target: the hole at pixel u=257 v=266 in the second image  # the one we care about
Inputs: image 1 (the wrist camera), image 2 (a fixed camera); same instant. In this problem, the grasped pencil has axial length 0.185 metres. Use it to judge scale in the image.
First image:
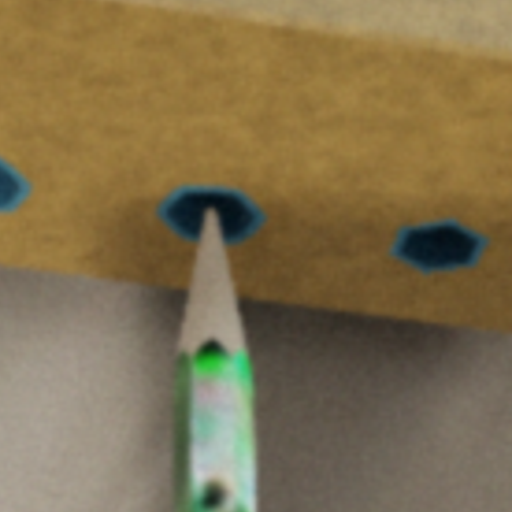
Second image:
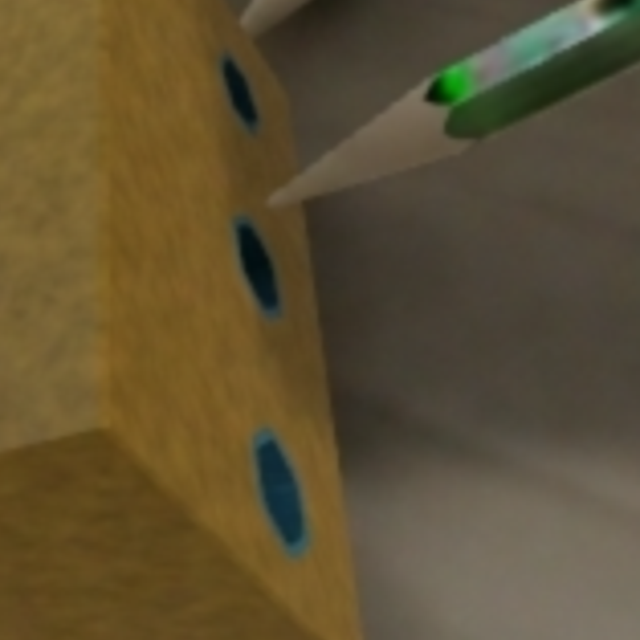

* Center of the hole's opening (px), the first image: [211, 215]
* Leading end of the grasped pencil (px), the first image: [210, 211]
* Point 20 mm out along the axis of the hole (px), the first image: [195, 384]
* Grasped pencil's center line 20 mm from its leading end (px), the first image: [212, 377]
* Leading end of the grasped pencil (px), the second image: [269, 204]
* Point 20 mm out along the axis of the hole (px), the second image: [456, 209]
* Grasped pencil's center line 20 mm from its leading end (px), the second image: [463, 106]
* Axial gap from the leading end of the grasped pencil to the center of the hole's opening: 5.3 mm
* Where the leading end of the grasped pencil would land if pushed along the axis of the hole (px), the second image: [218, 220]
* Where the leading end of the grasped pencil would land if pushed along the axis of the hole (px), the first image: [215, 165]
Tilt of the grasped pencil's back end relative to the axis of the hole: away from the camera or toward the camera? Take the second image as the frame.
Toward
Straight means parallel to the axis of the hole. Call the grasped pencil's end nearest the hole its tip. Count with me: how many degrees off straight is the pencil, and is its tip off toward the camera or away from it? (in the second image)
4 degrees, away from the camera.
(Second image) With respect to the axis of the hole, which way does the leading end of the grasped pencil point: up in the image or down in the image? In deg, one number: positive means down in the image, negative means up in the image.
9
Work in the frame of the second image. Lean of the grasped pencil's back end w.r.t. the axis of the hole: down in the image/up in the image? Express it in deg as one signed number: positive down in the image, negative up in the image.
-9
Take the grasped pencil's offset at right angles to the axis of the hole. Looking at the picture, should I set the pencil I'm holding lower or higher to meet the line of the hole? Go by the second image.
lower
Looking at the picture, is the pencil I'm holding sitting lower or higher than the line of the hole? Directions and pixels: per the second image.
higher
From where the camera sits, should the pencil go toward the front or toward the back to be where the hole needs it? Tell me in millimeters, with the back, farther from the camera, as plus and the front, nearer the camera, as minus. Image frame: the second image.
+7.5 mm
